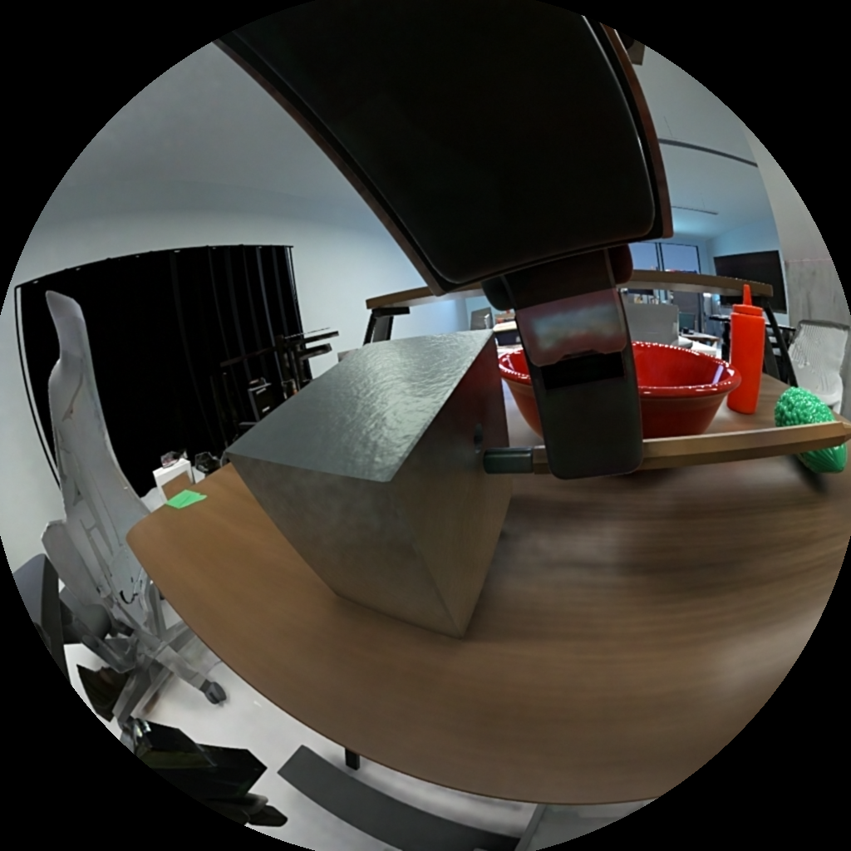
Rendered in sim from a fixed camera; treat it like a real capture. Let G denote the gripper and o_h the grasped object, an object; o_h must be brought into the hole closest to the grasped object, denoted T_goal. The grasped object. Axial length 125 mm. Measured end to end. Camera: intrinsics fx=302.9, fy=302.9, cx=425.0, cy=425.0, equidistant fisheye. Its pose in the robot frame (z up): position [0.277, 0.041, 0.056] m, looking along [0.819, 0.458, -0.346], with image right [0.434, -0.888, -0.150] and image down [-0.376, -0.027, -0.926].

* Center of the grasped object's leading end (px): (486, 461)
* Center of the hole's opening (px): (478, 438)
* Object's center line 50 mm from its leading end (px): (679, 451)
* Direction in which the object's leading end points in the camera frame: [-0.87, 0.07, 0.49]
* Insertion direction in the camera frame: [-0.89, -0.03, 0.46]
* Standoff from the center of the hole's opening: 1 mm
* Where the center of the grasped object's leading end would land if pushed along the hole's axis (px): (481, 461)

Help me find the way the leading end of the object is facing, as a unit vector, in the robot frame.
[0.00, 0.99, -0.10]

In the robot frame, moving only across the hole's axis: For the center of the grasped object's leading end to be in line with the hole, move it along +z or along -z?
+z

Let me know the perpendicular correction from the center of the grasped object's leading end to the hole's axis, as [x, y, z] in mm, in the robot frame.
[-0.6, 0.0, 7.0]

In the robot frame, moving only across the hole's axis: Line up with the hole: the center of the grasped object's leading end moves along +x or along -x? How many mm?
-x, 1 mm

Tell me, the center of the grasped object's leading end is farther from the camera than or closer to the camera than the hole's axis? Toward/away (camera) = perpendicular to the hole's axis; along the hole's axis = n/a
Farther

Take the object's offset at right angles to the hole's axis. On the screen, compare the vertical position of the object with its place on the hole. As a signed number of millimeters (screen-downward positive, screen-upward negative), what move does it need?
-6 mm

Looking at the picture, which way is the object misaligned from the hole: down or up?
Down

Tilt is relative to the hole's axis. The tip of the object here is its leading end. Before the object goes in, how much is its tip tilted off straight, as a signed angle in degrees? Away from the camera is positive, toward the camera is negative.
+3°

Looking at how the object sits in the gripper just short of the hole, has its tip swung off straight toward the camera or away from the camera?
Its tip has swung 3° away from the camera.

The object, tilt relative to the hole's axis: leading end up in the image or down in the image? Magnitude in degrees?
Down, 5°
